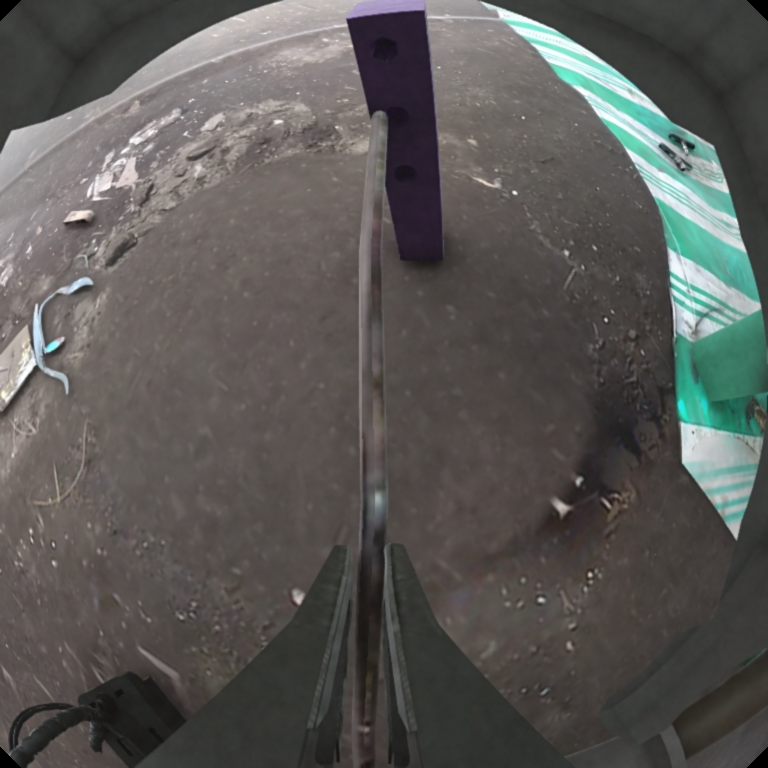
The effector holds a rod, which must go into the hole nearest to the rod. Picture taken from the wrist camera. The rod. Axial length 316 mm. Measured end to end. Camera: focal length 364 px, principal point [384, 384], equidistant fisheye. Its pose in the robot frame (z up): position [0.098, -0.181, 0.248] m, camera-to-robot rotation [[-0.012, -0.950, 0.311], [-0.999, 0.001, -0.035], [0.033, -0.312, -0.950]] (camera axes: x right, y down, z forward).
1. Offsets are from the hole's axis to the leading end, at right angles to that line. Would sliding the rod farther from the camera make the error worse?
No
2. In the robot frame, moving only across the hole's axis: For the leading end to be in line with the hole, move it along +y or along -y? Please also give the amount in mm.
-y, 7.3 mm
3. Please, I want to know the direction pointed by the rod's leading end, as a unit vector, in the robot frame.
[0.99, -0.03, 0.10]
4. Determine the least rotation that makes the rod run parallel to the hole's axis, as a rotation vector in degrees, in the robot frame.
[1, 6, -4]
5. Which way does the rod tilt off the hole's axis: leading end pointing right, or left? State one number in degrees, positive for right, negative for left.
-4
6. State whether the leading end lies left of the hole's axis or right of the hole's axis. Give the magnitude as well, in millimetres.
left, 7.5 mm
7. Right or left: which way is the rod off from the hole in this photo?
It's off to the left.
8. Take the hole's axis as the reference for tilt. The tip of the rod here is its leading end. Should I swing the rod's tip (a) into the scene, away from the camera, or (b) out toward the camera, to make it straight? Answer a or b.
a
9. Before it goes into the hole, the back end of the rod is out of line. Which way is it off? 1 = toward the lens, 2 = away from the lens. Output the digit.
2
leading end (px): [379, 115]
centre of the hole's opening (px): [396, 117]
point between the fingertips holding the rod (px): [368, 556]
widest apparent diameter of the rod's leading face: 15 px
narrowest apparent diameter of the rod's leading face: 11 px
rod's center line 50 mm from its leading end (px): [376, 189]
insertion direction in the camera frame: [0.08, -0.95, 0.31]
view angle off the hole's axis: 30°
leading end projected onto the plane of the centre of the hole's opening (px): [380, 112]
